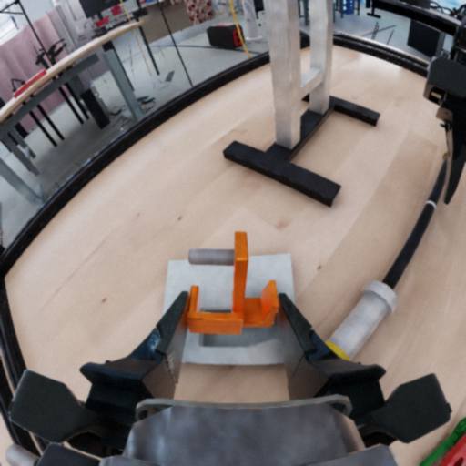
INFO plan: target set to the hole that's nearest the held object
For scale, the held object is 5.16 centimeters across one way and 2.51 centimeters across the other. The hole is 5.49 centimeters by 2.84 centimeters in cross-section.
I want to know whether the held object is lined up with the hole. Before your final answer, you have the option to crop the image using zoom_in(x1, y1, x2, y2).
zoom_in(170, 210, 330, 370)
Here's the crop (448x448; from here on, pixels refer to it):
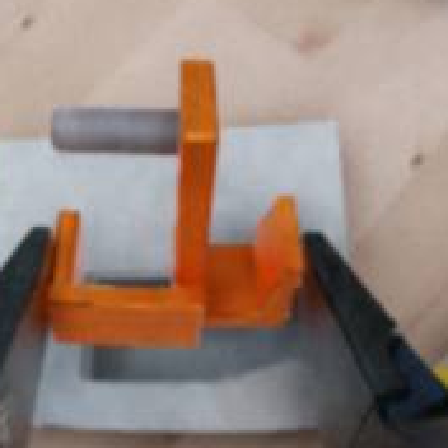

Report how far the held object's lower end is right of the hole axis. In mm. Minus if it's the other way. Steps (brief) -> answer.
Leading end at (172, 300), hole at (190, 325)
Gap along the axis ≈ 10.3 mm
Pushed straight in, it lands at (179, 306)
Its miss has a component of 11.5 px left
Scale that way ≈ 4.08 px/mm
Offset = 11.5 / 4.08 = 2.8 mm
Answer: -2.8

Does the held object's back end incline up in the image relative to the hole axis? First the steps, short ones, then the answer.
Leading end at (172, 300)
50 mm back along its center line: (179, 151)
If it were straight, that would be at (118, 249)
The difference has a component of 104.1 px up in the image
At about 5.67 px/mm, that's 104.1 / 5.67 = 18.4 mm
Its back end leans asin(18.4 / 50) = 22° that way, so its leading end points down in the image
Answer: yes

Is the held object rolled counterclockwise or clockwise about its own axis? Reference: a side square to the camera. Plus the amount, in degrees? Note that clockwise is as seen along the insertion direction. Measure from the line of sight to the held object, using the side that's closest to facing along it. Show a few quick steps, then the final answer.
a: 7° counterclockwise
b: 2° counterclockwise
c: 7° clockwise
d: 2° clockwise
Across its leading end, its midline runs from (60, 296) to (283, 299)
Square to the camera, that would run from (60, 292) to (283, 303)
So it's rolled about 2° counterclockwise
Answer: b

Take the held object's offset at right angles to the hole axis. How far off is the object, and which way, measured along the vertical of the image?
4.6 mm toward the top

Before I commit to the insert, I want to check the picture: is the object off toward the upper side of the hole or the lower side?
It's off toward the upper side in the picture.

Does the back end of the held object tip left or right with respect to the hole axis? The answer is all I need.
right

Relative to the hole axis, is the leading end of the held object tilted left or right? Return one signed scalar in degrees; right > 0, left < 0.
-11

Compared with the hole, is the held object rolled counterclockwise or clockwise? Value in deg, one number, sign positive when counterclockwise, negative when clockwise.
2

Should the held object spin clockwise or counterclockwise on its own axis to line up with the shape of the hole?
clockwise
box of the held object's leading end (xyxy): [55, 252, 285, 348]
